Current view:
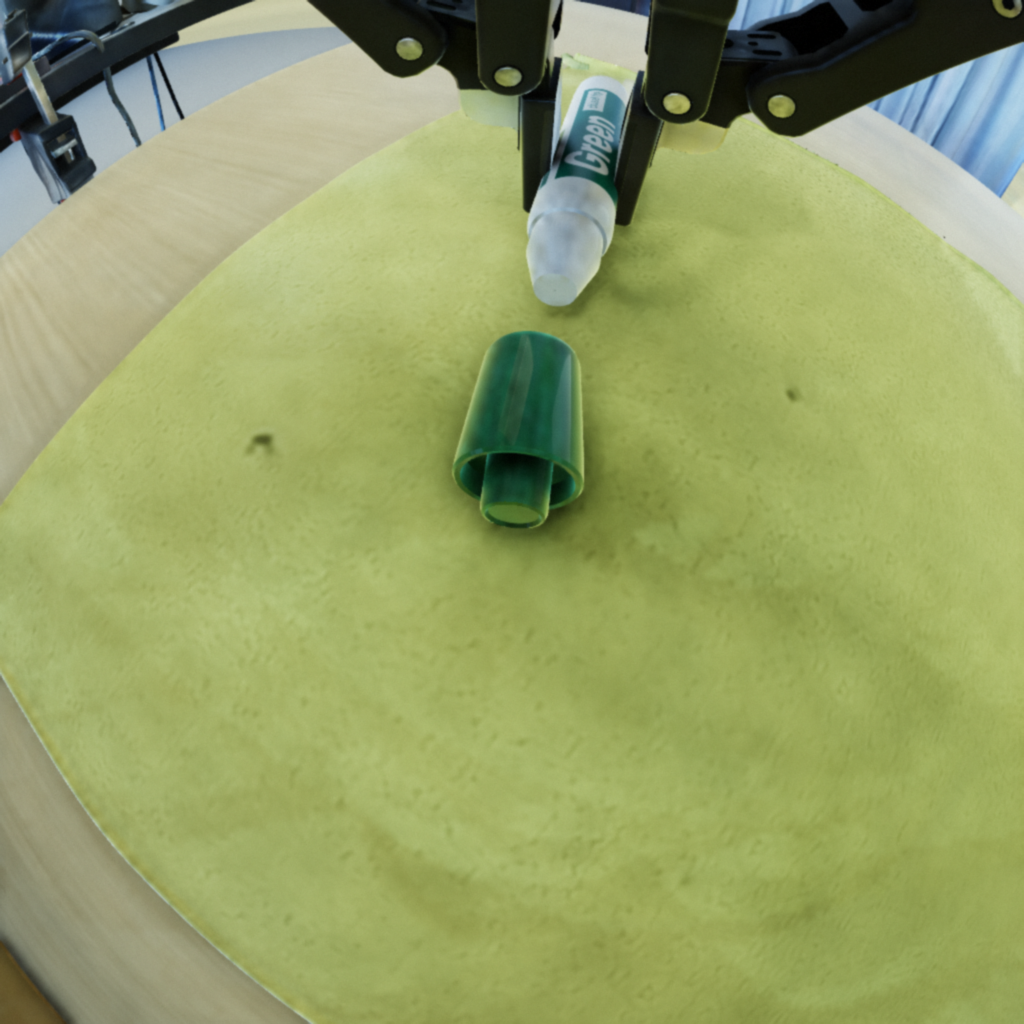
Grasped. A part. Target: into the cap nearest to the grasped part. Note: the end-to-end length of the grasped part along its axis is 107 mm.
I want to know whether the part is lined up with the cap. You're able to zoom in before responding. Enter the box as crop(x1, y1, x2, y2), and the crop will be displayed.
crop(380, 150, 740, 510)
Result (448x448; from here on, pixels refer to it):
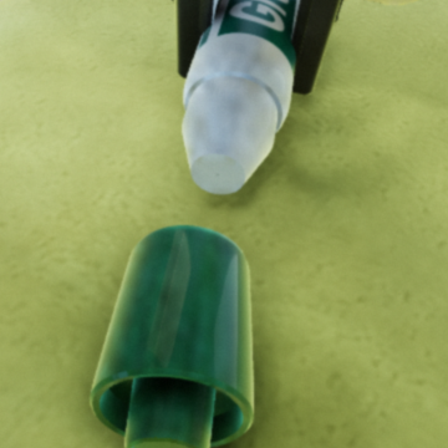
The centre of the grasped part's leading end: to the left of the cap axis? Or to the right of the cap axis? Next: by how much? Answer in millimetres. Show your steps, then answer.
Leading end at (217, 174), cap at (189, 265)
Gap along the axis ≈ 15.1 mm
Pushed straight in, it lands at (210, 249)
Its miss has a component of 19.1 px right
Scale that way ≈ 7.6 px/mm
Offset = 19.1 / 7.6 = 2.5 mm
=> Right, 2.5 mm
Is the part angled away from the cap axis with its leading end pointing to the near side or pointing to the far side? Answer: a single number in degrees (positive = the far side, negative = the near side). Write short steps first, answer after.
Leading end at (217, 174)
50 mm back along its center line: (255, 21)
If it were straight, that would be at (232, 22)
The difference has a component of 4.1 px to the near side
At about 4.17 px/mm, that's 4.1 / 4.17 = 1.0 mm
Its rear end leans asin(1.0 / 50) = 1° that way, so its leading end points to the far side
=> 1
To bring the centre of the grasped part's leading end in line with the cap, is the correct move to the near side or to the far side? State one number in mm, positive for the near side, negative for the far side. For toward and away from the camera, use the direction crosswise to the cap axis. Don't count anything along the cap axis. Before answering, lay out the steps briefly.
Leading end at (217, 174), cap at (189, 265)
Gap along the axis ≈ 15.1 mm
Pushed straight in, it lands at (210, 249)
Its miss has a component of 18.6 px to the near side
Scale that way ≈ 4.98 px/mm
Offset = 18.6 / 4.98 = 3.7 mm
=> -3.7
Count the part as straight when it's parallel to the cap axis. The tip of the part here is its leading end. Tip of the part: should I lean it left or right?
Right.
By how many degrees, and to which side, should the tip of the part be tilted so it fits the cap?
5° to the right
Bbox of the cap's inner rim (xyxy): [135, 227, 244, 299]
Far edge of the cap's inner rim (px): (186, 298)
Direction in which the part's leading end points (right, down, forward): [-0.20, 0.90, -0.39]
